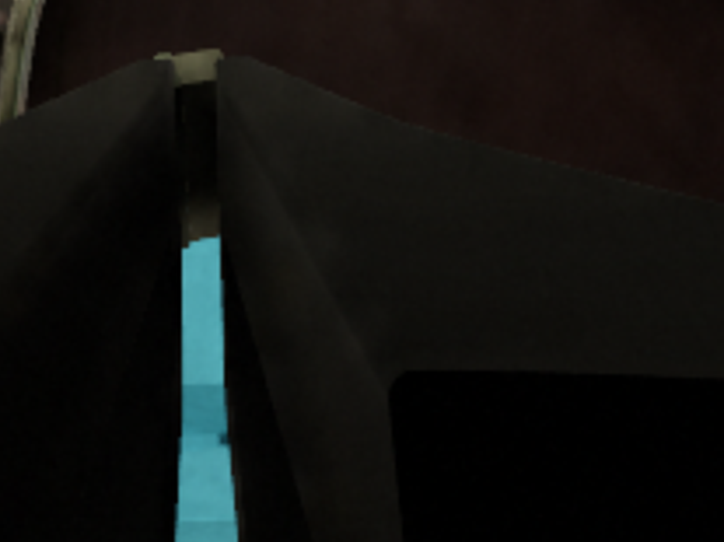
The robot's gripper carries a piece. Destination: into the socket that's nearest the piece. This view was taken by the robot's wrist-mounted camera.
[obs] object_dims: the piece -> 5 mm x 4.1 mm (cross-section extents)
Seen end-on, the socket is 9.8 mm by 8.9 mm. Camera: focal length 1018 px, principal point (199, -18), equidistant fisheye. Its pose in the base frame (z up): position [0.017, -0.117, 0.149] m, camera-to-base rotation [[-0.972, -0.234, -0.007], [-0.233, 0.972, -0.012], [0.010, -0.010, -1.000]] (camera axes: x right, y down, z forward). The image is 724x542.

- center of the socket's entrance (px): (211, 415)
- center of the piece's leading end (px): (199, 228)
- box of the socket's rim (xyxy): [164, 382, 259, 452]
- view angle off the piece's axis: 41.8 degrees
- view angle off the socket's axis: 33.5 degrees
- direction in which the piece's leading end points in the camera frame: [0.02, 0.83, 0.56]
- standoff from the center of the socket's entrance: 31 mm
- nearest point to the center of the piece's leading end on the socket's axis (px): (198, 215)
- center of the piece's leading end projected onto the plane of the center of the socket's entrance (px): (212, 427)
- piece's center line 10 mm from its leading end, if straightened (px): (194, 139)
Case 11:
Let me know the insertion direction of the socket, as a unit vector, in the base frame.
[-0.24, 0.81, -0.54]
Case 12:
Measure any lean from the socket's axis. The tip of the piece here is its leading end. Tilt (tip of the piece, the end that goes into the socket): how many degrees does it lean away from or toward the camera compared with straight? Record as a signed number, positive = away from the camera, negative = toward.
2.2°
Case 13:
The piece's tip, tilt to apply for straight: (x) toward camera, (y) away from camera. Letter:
x
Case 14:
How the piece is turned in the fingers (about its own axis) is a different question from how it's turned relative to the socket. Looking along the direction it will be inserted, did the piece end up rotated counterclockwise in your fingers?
Yes
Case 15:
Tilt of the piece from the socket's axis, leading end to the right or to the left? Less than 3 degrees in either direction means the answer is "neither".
neither
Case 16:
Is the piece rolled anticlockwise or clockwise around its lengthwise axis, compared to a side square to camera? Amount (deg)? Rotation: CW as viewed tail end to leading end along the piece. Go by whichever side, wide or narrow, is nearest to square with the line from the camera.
11.4 degrees anticlockwise
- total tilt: 2.4 degrees
